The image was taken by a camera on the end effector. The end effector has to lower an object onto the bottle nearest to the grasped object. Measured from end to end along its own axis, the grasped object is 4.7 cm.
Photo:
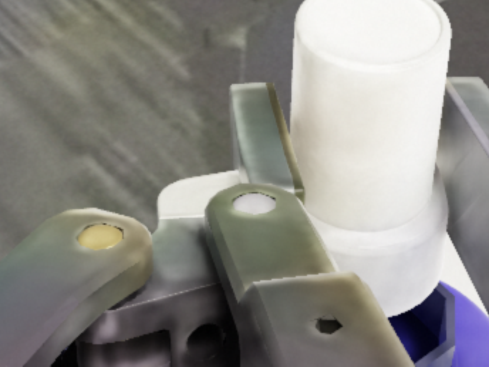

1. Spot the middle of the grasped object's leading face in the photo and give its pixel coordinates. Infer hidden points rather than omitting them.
[353, 250]

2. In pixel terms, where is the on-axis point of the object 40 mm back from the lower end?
[370, 59]

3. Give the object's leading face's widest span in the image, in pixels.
179 px

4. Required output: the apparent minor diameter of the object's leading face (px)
131 px

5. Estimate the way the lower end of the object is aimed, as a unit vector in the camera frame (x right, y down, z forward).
[0.04, 0.80, 0.59]

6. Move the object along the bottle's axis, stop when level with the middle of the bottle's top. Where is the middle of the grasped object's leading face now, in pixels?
[351, 266]

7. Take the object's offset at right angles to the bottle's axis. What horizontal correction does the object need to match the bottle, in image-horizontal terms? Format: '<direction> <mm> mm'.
right 6 mm

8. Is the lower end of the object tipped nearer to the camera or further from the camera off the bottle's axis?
Nearer

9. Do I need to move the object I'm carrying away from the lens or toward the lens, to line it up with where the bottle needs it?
I need to move it toward the lens.
